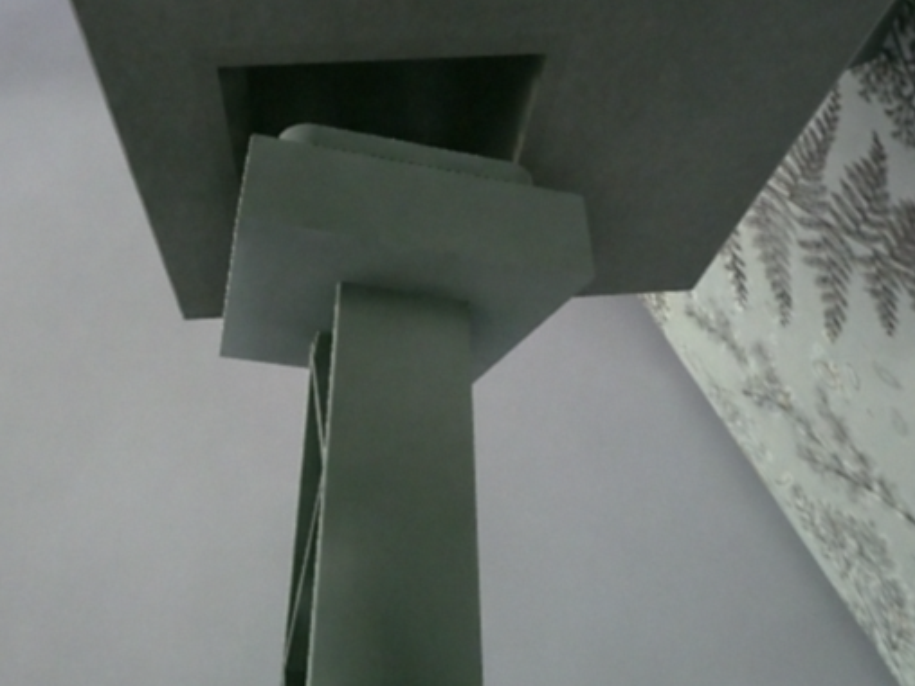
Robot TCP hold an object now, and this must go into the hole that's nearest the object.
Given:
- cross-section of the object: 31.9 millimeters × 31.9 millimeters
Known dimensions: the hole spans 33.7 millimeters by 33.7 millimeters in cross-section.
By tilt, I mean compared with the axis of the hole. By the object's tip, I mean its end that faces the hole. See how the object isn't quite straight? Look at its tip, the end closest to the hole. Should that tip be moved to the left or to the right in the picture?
Left
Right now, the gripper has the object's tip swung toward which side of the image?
Right
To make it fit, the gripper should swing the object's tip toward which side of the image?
Left
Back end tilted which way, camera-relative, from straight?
Away from the camera.
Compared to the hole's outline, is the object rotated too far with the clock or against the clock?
with
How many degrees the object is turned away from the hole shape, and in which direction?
12° clockwise
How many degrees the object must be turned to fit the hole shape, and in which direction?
12° counterclockwise
